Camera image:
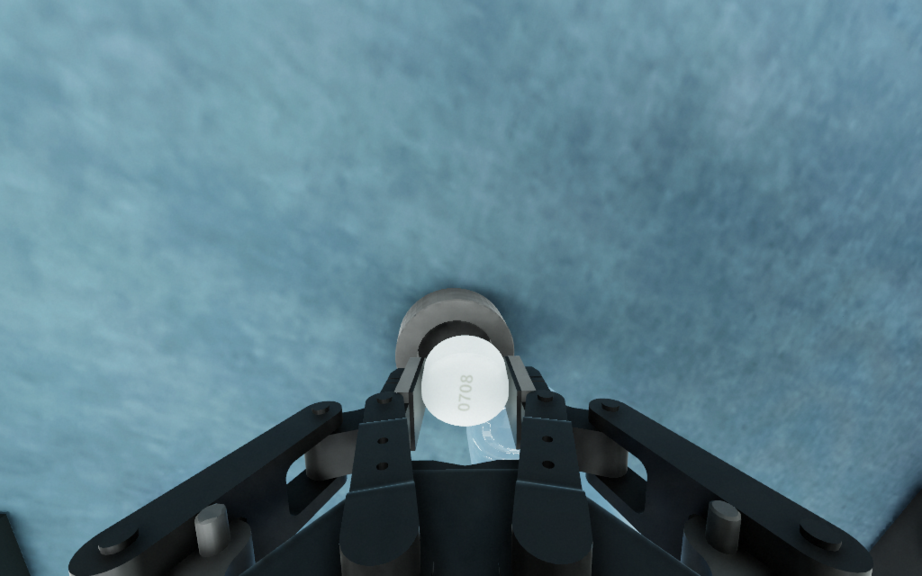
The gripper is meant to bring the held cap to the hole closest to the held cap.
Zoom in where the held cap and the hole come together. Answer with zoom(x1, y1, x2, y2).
zoom(400, 300, 550, 450)
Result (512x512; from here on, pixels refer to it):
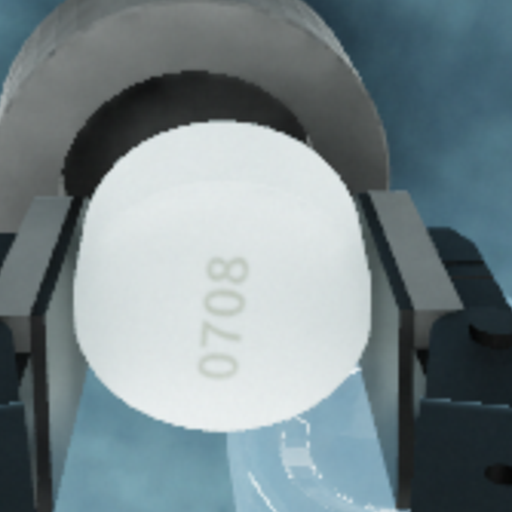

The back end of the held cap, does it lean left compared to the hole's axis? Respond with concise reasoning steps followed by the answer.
Leading end at [221, 236]
10 mm back along its center line: [222, 284]
If it were straight, that would be at [229, 277]
The difference has a component of 8.5 px left
At about 8.13 px/mm, that's 8.5 / 8.13 = 1.0 mm
Its back end leans asin(1.0 / 10) = 6° that way, so its leading end points right
Answer: yes

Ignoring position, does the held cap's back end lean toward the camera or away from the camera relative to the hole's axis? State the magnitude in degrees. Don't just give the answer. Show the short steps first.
If it were straight, the held cap would be seen about 30° from end-on
It's seen about 35° from end-on
Its back end leans 35 - 30 = 5° away from the camera, so its leading end points toward the camera
Answer: 5° away

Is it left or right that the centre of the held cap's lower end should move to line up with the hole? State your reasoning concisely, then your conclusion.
Leading end at [221, 236], hole at [190, 193]
Gap along the axis ≈ 13.0 mm
Pushed straight in, it lands at [212, 191]
Its miss has a component of 21.6 px right
Scale that way ≈ 7.06 px/mm
Offset = 21.6 / 7.06 = 3.1 mm
Answer: left

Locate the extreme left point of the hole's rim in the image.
[61, 218]

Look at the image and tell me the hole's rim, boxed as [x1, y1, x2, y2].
[59, 71, 319, 308]

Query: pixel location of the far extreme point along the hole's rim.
[211, 306]

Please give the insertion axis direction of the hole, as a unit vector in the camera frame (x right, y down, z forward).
[-0.09, -0.27, 0.96]

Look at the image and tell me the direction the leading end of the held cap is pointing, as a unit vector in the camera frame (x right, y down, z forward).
[0.00, -0.37, 0.93]
